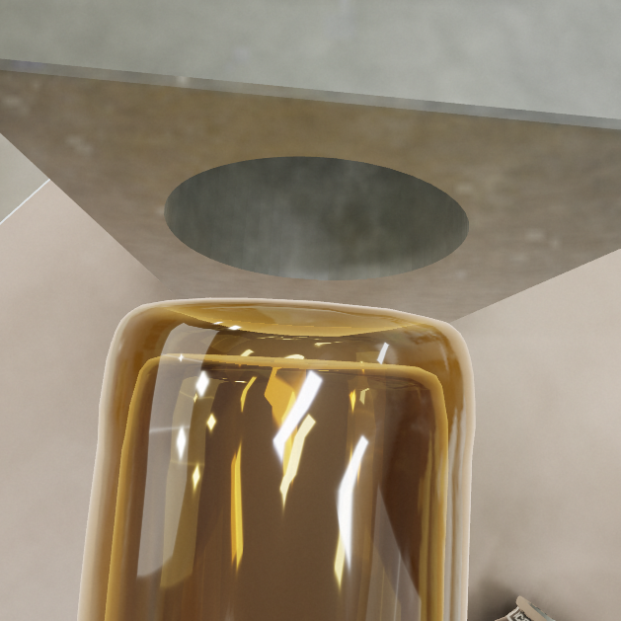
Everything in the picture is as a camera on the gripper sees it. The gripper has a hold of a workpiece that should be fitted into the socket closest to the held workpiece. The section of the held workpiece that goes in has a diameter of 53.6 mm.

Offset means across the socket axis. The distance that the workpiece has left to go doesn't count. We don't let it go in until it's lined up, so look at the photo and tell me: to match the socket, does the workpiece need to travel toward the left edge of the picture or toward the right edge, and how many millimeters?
Toward the right edge, 2.4 mm

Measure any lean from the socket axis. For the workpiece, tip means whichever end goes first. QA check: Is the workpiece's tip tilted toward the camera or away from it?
The tip is tilted 6° toward the camera.

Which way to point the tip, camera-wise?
Away from the camera.

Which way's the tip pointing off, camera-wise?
Toward the camera.

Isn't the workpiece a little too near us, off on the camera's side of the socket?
Yes

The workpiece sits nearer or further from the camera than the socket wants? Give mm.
Nearer, 9.3 mm.

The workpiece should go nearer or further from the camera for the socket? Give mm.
Further, 9.3 mm.
